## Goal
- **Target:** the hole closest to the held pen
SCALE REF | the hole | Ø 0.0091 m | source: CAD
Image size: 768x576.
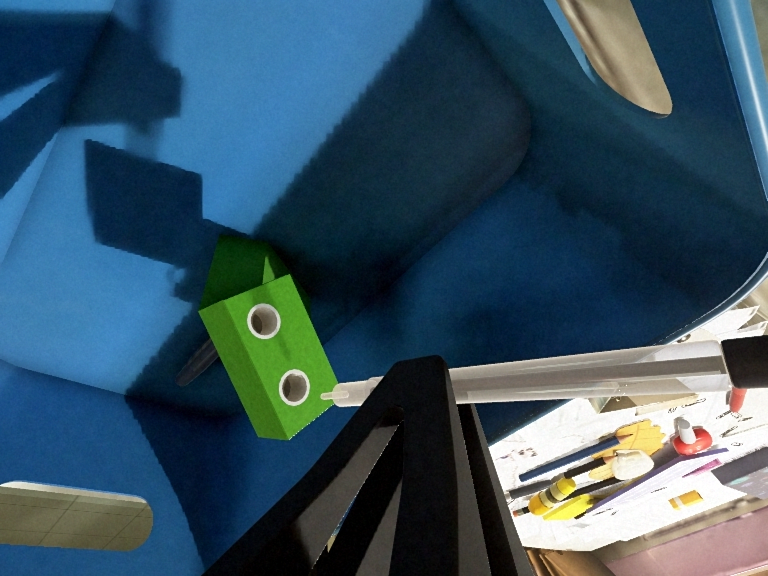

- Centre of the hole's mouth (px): [294, 387]
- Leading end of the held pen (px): [321, 396]
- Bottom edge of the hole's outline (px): [294, 402]
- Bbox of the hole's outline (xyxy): [282, 372, 306, 401]
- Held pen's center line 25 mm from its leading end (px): [380, 391]
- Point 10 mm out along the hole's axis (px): [312, 386]
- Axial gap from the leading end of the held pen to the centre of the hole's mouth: 7.6 mm
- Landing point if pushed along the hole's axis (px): [308, 396]
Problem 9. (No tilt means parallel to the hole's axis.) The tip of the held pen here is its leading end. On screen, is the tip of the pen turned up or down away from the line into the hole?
down
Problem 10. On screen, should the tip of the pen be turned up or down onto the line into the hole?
up
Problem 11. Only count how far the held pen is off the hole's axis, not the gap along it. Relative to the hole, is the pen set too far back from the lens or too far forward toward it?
Too far back from the lens, 5.0 mm.
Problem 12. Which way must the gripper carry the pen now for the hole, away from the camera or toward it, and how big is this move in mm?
Toward the camera, 5.0 mm.
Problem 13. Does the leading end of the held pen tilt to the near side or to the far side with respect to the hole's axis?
Near side
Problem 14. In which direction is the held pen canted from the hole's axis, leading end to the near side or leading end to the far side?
Near side
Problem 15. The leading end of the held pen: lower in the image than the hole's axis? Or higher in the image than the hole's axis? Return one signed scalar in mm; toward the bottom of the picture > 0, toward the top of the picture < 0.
3.2
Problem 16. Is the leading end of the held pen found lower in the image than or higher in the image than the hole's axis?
Lower
